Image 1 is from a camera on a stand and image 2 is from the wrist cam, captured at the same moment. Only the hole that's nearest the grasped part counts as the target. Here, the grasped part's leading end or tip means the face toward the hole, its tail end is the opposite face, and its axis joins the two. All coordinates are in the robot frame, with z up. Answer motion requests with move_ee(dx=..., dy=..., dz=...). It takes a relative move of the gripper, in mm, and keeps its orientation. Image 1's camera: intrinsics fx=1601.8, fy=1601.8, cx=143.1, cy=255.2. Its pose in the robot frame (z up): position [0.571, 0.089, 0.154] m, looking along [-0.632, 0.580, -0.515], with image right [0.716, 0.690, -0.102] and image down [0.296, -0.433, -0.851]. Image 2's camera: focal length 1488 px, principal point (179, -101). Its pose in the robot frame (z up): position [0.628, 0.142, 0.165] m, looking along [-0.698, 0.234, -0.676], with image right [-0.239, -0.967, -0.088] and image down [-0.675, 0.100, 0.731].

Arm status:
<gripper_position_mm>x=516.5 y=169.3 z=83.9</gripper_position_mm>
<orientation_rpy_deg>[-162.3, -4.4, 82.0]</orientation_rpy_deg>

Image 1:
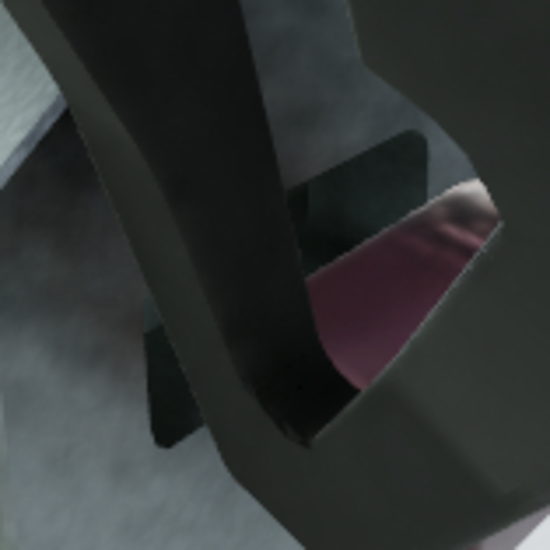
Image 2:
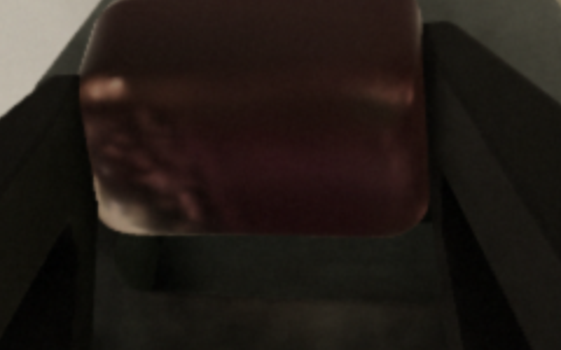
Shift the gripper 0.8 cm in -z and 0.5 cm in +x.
move_ee(dx=5.0, dy=0.0, dz=-8.0)
